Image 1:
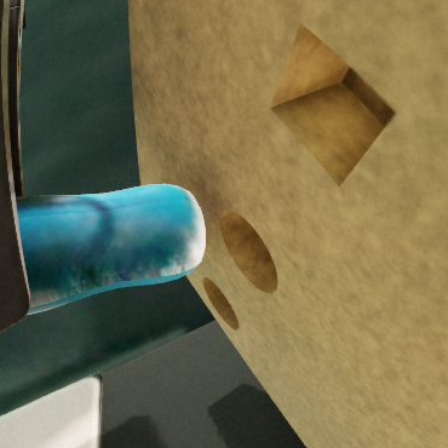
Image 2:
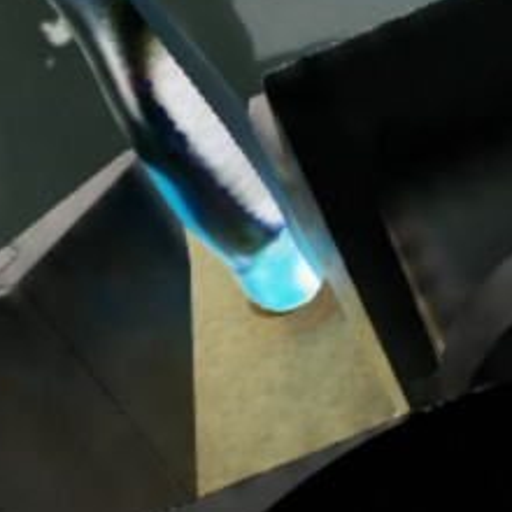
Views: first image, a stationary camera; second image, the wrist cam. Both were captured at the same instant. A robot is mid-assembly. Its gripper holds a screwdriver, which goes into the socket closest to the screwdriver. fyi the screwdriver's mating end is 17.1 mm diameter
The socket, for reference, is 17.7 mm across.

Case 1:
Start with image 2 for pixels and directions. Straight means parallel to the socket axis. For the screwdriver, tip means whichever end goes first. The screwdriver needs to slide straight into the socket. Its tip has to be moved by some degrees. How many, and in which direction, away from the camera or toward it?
21 degrees, toward the camera.
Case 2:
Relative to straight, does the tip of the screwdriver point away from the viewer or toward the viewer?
away
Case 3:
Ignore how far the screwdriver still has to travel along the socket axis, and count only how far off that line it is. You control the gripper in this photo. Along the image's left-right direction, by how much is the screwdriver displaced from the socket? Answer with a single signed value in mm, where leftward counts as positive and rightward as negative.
-2 mm
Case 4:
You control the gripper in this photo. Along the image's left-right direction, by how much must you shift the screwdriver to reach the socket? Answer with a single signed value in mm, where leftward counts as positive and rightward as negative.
+2 mm
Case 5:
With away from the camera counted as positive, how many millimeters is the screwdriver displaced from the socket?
-9 mm
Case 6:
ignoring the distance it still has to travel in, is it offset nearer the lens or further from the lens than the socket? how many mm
nearer the lens, 9 mm
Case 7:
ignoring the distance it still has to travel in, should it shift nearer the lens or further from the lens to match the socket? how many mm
further from the lens, 9 mm
